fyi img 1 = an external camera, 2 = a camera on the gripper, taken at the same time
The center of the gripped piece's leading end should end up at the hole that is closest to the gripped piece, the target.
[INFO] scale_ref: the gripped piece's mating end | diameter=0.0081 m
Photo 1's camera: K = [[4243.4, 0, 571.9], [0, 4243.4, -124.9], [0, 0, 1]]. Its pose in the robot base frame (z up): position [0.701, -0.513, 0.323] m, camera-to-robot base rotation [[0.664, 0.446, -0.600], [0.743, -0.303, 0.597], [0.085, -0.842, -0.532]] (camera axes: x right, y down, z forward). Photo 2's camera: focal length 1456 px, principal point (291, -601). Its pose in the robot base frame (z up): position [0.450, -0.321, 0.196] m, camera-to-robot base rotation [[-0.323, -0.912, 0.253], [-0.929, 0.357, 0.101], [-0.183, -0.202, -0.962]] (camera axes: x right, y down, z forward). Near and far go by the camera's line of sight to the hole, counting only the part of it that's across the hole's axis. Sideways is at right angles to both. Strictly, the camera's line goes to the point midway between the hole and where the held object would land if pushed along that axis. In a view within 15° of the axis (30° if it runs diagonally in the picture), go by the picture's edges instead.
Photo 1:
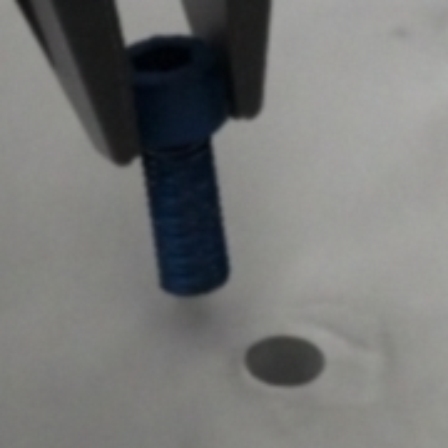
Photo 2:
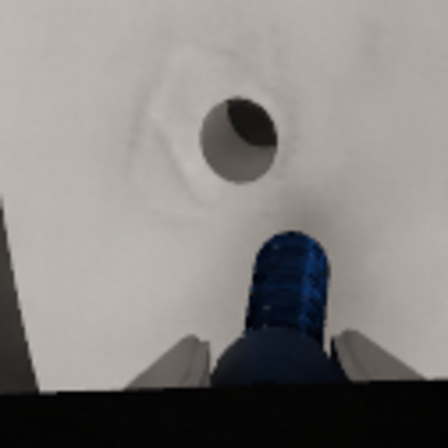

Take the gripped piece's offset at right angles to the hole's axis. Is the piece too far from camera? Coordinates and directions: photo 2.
Yes
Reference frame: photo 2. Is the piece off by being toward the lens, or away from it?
Away from the lens, 5 mm.
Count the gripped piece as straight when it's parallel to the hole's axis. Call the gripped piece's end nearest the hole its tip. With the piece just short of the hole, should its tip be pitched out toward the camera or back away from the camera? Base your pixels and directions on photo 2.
Back away from the camera
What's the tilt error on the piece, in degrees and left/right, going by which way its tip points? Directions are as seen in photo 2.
11° left
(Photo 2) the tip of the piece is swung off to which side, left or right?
left
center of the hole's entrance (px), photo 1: (284, 360)
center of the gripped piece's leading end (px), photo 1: (195, 280)
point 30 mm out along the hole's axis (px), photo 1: (298, 145)
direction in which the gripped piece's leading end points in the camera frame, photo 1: [0.09, 0.91, 0.40]
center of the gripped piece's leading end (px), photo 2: (292, 265)
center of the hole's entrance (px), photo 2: (238, 140)
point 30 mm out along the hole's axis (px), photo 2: (169, 232)
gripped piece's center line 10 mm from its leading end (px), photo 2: (285, 323)
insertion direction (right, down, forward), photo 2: [0.18, 0.20, 0.96]
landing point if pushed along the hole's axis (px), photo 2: (299, 250)
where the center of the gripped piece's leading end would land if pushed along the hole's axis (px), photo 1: (194, 313)
